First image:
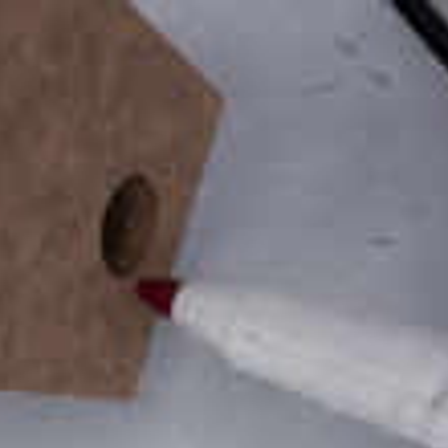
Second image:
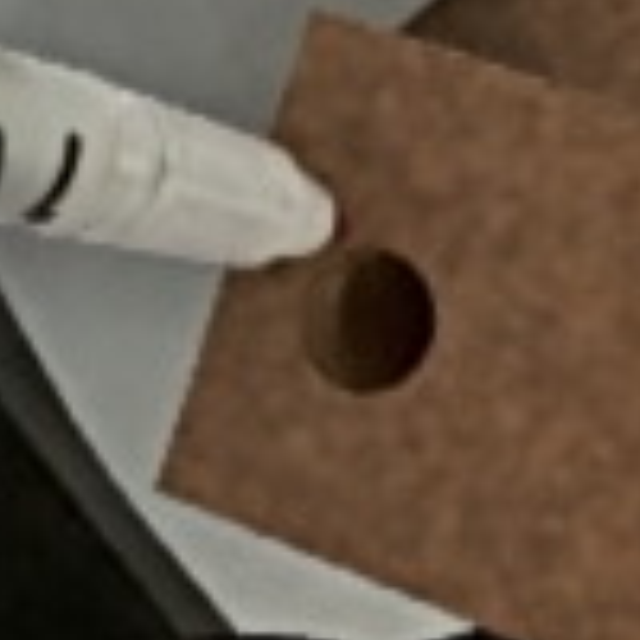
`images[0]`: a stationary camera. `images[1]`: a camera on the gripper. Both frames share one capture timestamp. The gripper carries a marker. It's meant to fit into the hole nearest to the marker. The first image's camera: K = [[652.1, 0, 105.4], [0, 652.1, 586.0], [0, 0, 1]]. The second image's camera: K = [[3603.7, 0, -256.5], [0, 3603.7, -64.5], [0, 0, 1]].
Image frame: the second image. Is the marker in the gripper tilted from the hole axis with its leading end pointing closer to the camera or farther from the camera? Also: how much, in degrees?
0.8° farther

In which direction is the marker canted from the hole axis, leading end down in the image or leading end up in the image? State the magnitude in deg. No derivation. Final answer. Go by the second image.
0.7° down

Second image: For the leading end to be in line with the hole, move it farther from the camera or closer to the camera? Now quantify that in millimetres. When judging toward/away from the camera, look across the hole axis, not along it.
2.7 mm closer

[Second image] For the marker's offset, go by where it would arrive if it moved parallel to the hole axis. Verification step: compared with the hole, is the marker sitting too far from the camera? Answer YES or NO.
YES

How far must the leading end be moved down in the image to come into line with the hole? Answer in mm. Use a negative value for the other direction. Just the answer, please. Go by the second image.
5.5

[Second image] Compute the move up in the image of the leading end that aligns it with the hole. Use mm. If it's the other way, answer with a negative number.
-5.5
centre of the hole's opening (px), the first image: (130, 228)
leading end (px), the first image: (138, 287)
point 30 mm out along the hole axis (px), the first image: (409, 305)
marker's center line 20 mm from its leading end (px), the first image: (298, 342)
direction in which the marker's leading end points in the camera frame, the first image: [-0.76, -0.47, 0.44]
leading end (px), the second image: (341, 228)
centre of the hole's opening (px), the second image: (366, 320)
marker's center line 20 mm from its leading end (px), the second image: (207, 192)
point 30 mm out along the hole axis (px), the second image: (152, 279)
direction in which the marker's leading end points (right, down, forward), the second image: [0.54, 0.18, 0.82]
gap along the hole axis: 0.8 mm
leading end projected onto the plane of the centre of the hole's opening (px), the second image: (346, 229)
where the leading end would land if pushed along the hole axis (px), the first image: (132, 285)
